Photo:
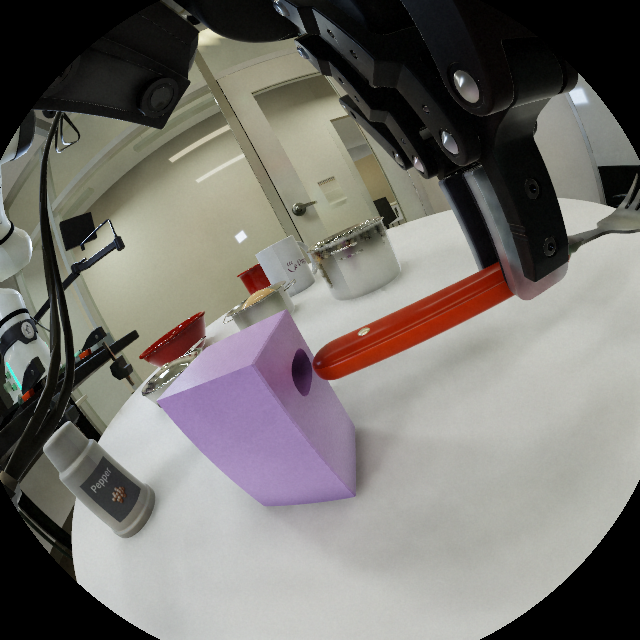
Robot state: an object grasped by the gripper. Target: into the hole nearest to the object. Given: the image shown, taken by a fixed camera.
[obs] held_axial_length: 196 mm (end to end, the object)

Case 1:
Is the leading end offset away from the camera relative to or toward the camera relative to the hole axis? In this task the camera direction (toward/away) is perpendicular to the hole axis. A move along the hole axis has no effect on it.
away
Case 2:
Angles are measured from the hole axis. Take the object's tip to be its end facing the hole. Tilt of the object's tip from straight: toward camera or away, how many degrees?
Away, 4°
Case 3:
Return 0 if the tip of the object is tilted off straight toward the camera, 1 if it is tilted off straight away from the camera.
1
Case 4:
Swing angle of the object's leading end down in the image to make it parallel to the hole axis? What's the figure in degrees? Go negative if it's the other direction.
-1
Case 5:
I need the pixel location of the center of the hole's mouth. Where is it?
[302, 370]
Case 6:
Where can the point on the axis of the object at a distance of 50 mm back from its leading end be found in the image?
[458, 304]
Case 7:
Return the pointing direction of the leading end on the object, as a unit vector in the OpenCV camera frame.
[-0.86, 0.40, 0.30]
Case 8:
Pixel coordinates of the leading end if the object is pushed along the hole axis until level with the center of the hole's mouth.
[308, 369]
